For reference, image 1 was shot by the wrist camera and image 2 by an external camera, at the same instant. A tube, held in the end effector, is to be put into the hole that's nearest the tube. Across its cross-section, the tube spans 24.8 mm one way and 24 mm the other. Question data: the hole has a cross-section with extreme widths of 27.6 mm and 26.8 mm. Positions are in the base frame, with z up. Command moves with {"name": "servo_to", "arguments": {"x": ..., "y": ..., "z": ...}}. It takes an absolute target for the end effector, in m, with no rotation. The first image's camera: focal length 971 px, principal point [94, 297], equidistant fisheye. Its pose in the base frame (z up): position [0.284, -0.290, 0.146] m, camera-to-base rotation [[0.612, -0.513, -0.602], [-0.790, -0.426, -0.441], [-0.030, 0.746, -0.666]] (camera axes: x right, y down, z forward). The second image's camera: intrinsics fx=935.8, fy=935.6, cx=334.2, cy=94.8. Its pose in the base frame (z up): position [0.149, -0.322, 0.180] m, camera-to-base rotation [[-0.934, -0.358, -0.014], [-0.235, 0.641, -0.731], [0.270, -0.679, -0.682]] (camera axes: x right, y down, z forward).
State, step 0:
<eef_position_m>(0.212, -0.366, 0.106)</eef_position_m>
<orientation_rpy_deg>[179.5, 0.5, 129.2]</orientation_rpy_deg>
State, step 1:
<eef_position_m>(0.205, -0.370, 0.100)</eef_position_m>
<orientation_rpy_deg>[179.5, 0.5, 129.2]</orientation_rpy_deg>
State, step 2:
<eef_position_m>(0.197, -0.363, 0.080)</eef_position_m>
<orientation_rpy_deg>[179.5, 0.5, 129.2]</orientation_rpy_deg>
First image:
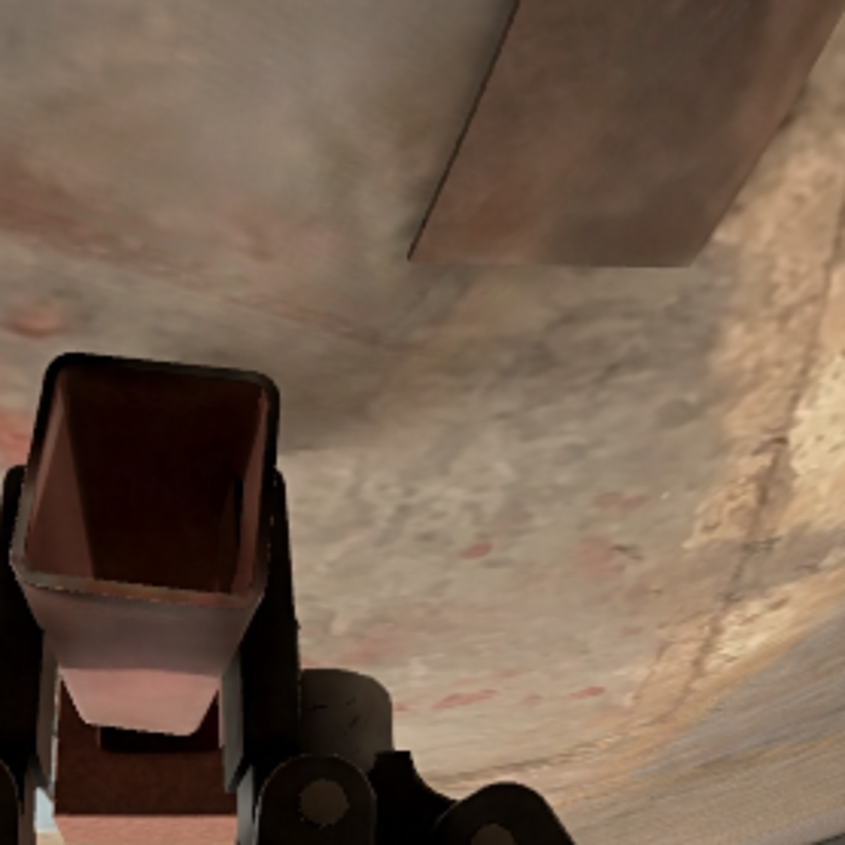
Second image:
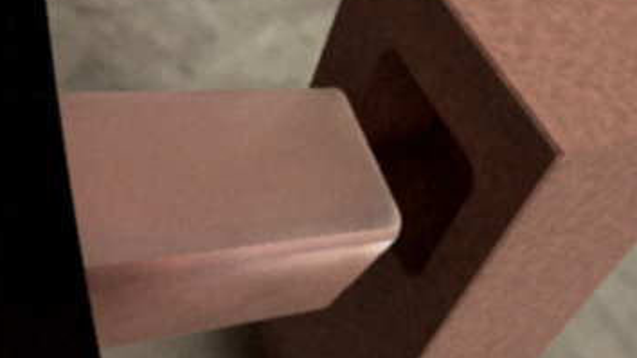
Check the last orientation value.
[179.5, 0.5, 129.2]
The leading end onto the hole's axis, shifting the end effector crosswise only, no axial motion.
{"name": "servo_to", "arguments": {"x": 0.199, "y": -0.365, "z": 0.080}}
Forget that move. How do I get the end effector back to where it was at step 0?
{"name": "servo_to", "arguments": {"x": 0.212, "y": -0.366, "z": 0.106}}
